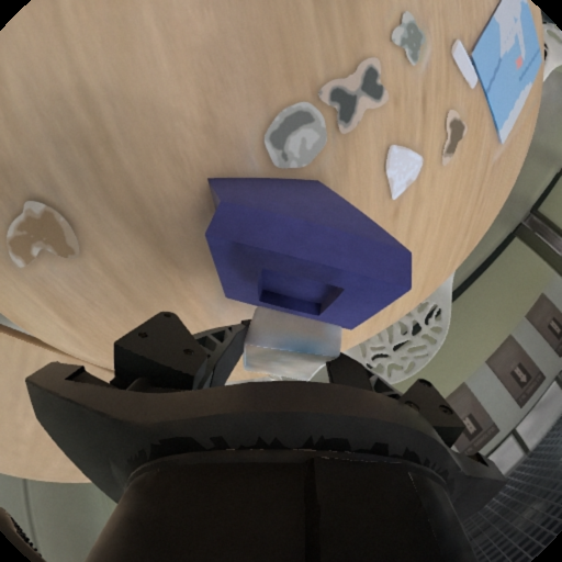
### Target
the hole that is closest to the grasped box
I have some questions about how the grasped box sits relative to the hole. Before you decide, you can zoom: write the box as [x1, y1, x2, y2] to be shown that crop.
[210, 230, 400, 420]
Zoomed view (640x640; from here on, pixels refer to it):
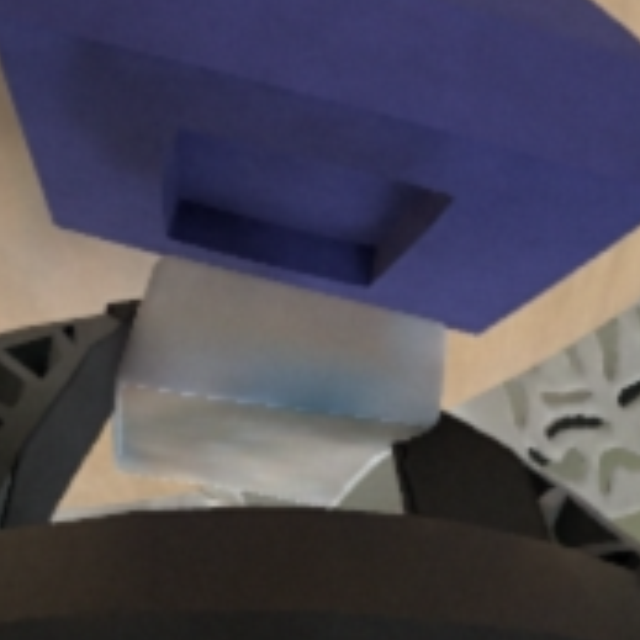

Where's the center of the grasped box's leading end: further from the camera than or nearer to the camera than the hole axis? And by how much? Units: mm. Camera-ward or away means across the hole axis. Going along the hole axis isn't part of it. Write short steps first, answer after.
Leading end at [272, 358], hole at [286, 220]
Gap along the axis ≈ 29.7 mm
Pushed straight in, it lands at [305, 220]
Its miss has a component of 4.4 px nearer to the camera
Scale that way ≈ 1.72 px/mm
Offset = 4.4 / 1.72 = 2.6 mm
Answer: Nearer, 2.6 mm

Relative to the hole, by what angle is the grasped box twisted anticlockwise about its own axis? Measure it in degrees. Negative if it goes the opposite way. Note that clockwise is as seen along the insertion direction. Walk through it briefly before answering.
Across its leading end, its midline runs from [146, 324] to [396, 389]
Matched to the hole, that would run from [146, 324] to [396, 388]
So it's rolled about 1° clockwise
Answer: -1

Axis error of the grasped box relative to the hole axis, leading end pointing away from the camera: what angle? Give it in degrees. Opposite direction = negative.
13

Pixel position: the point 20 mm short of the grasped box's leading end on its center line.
[250, 452]

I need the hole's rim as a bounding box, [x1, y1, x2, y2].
[161, 119, 456, 292]

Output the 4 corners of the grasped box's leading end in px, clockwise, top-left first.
[157, 242], [450, 320], [355, 438], [139, 382]

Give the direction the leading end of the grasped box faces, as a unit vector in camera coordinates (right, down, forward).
[0.22, -0.77, 0.60]

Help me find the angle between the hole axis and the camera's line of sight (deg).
69°
